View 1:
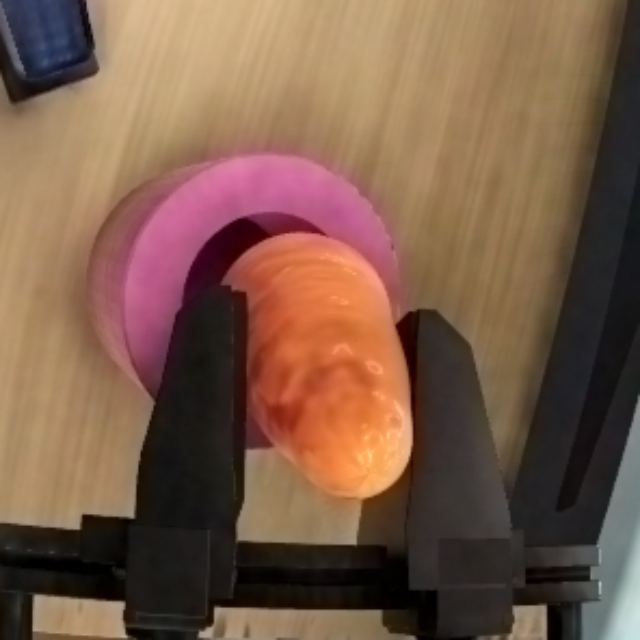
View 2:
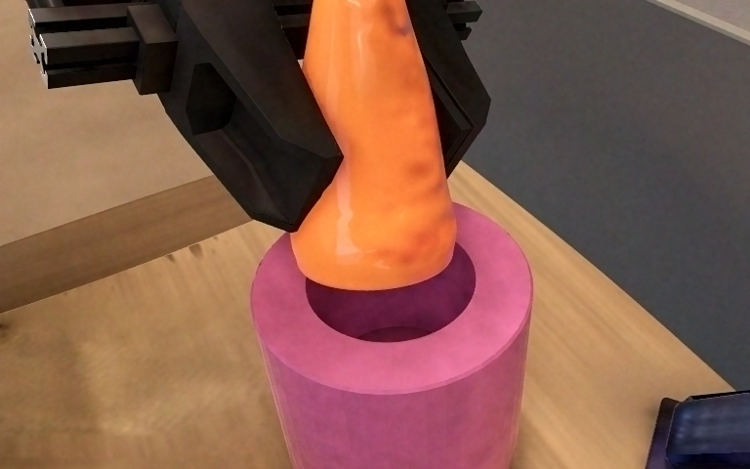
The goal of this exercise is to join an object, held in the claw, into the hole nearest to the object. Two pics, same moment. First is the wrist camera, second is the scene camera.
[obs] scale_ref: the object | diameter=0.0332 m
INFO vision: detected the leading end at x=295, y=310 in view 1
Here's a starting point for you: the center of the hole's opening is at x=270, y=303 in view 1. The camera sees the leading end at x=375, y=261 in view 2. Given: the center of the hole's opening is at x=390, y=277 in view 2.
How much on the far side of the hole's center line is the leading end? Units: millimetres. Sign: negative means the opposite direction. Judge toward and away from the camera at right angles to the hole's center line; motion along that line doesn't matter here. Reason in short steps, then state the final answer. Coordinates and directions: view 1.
View 1: leading end at x=295, y=310, hole at x=270, y=303
View 2: leading end at x=375, y=261, hole at x=390, y=277
Let g be the gap along the axis, d the offset away from view 1's camera, and s the offset downward in view 1
s ≈ -0.1 mm
In view 1 it looks 5.0 mm out along the axis: 0.37 g + 0.93 d = 5.0
In view 2 it looks 3.4 mm out along the axis: 0.72 g - 0.27 d + 0.64 s = 3.4
Solving: g = 5.9 mm, d = 3.0 mm
Answer: 3.0

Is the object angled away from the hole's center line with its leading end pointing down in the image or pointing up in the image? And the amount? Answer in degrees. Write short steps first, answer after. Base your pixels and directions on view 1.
Leading end at x=295, y=310
50 mm back along its center line: x=353, y=440
If it were straight, that would be at x=436, y=351
The difference has a component of 108.0 px down in the image
At about 7.39 px/mm, that's 108.0 / 7.39 = 14.6 mm
Its rear end leans asin(14.6 / 50) = 17° that way, so its leading end points up in the image
Answer: 17° up

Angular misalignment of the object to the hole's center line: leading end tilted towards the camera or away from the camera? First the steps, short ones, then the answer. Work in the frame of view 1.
Leading end at x=295, y=310
50 mm back along its center line: x=353, y=440
If it were straight, that would be at x=436, y=351
The difference has a component of 44.3 px towards the camera
At about 6.29 px/mm, that's 44.3 / 6.29 = 7.0 mm
Its rear end leans asin(7.0 / 50) = 8° that way, so its leading end points away from the camera
Answer: away
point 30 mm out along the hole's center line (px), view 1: x=335, y=323
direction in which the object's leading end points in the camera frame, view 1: [-0.24, -0.37, 0.90]
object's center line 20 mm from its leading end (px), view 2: x=369, y=166
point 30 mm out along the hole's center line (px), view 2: x=380, y=158
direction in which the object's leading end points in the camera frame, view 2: [0.06, 0.93, 0.36]
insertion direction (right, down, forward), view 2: [0.07, 0.76, 0.64]
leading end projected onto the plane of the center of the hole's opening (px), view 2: x=377, y=282
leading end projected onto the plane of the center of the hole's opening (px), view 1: x=284, y=307
